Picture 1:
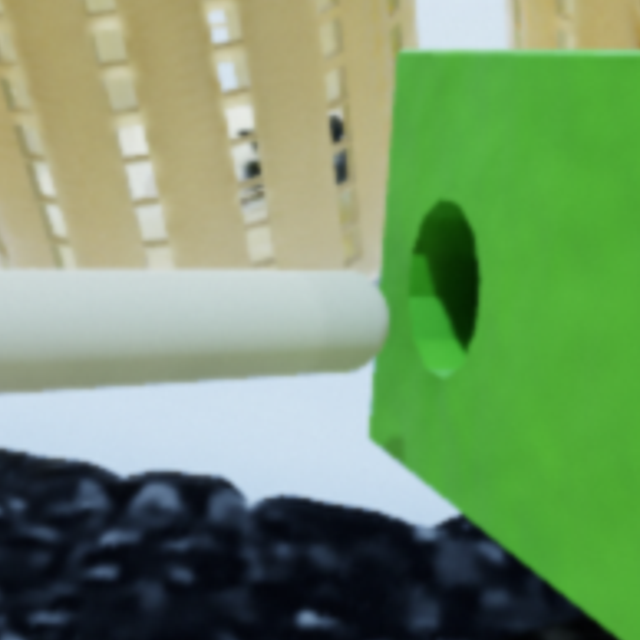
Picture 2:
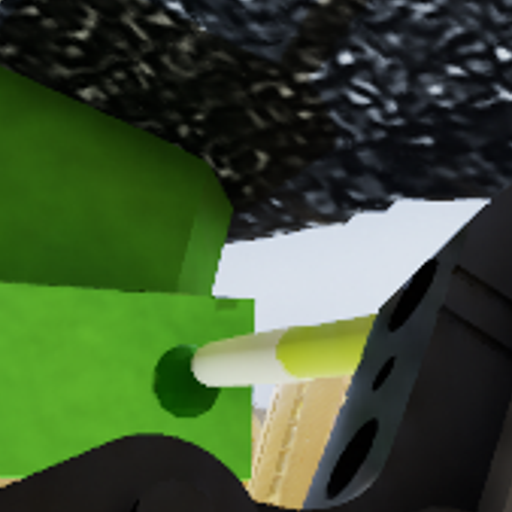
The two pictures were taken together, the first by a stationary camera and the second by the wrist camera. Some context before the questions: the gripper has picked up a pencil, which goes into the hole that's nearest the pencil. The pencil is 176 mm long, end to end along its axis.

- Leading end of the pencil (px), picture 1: [370, 320]
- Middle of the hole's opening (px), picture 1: [442, 288]
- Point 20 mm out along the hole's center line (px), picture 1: [167, 284]
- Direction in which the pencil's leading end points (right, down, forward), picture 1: [0.84, -0.04, 0.54]
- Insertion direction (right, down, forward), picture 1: [0.94, 0.00, 0.34]
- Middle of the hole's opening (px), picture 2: [187, 381]
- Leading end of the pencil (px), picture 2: [211, 364]
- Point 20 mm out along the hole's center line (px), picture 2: [236, 379]
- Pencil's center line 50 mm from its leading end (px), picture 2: [281, 355]
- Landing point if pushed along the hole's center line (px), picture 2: [200, 365]
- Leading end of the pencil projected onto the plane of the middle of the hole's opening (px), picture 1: [426, 320]
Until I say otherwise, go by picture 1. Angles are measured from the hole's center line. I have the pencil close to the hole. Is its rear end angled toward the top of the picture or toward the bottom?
Bottom
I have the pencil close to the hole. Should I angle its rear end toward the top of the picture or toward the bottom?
Top
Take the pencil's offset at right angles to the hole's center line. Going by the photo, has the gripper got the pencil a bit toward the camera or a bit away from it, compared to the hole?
A bit away from the camera, 3 mm.
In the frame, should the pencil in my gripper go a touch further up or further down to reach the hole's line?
up
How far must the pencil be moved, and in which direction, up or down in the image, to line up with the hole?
2 mm up
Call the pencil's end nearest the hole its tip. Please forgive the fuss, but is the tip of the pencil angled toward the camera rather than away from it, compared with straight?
No
